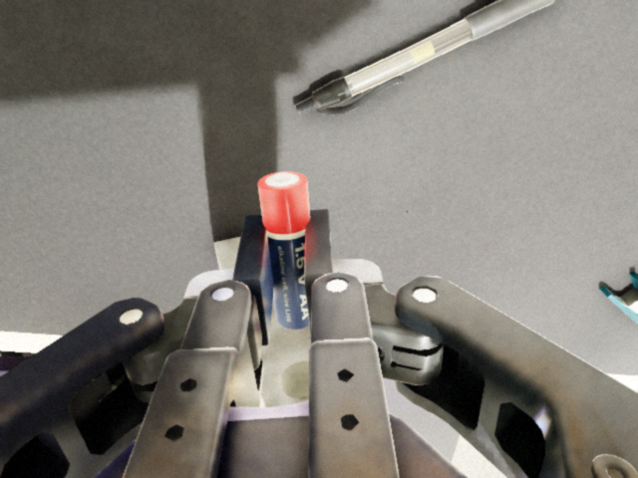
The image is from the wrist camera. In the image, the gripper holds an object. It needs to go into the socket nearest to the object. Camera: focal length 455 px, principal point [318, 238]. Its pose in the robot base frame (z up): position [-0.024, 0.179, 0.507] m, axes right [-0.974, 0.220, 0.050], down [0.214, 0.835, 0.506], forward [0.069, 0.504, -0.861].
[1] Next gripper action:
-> Shift the object 0.2 cm toward the viewer. Then slide it straight in.
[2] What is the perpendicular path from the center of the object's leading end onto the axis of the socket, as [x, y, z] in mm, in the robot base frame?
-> [-0.7, 0.1, 1.9]
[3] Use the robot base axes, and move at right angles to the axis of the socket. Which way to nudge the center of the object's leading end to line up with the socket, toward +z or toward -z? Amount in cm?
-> +z, 0.2 cm
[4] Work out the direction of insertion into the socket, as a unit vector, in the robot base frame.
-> [0.16, 0.99, 0.00]
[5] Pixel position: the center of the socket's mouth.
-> [305, 379]
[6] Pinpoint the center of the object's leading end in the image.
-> [296, 317]
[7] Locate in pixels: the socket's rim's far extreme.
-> [303, 361]
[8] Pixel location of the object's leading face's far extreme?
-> [295, 304]
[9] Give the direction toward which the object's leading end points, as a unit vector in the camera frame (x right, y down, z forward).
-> [0.06, 0.87, 0.49]
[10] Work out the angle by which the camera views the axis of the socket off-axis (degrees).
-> 42°
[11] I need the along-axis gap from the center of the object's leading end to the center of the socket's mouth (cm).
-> 2.8 cm
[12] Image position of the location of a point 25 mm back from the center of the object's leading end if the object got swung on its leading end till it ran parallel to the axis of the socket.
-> [290, 254]
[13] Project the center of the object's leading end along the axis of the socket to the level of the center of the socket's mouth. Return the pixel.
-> [303, 375]
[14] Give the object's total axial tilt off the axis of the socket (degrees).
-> 1°
